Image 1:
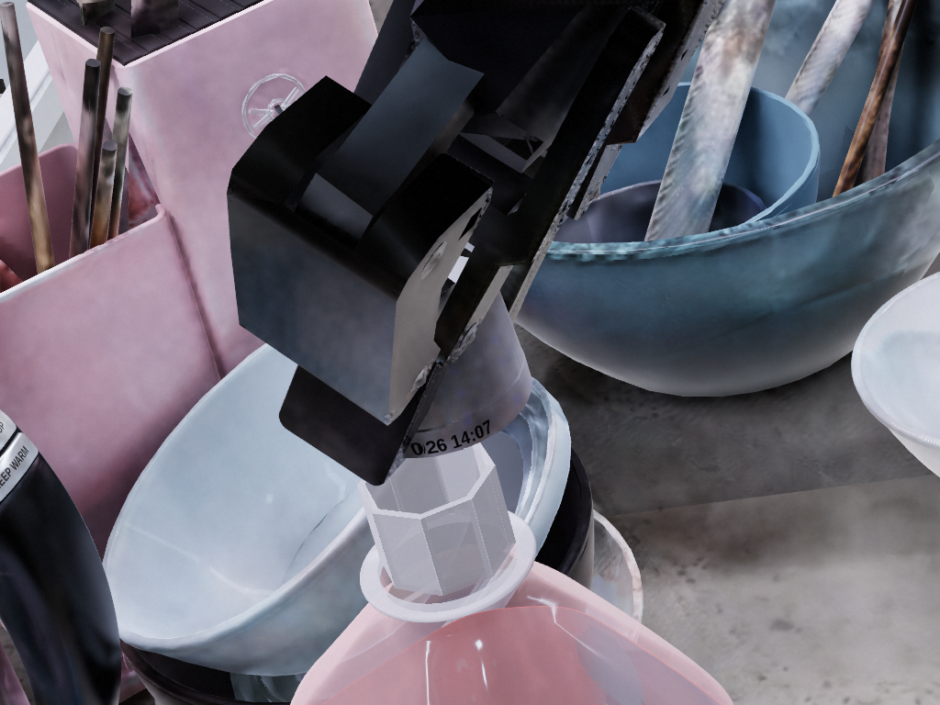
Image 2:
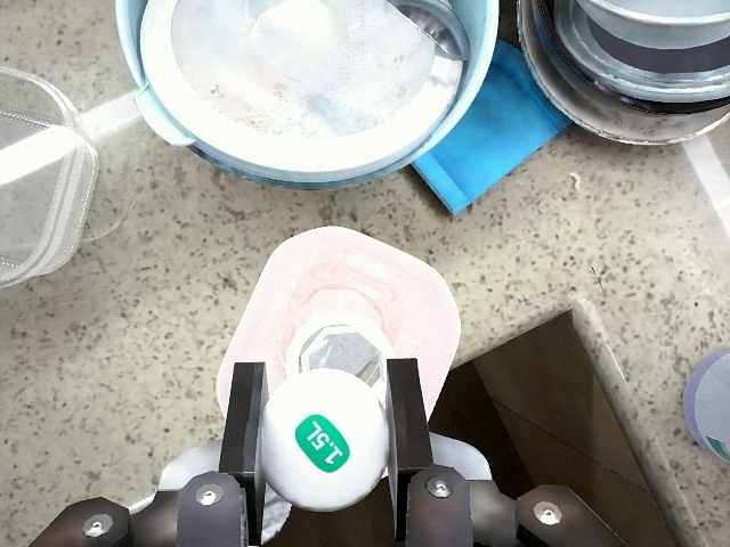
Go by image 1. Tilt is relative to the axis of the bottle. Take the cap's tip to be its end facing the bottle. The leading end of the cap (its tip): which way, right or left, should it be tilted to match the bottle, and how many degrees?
Left, 2°
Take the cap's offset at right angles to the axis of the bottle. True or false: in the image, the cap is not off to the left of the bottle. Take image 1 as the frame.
True
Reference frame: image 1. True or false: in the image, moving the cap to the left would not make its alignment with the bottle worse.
True
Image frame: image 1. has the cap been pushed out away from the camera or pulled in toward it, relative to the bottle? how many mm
pulled in toward the camera, 13 mm
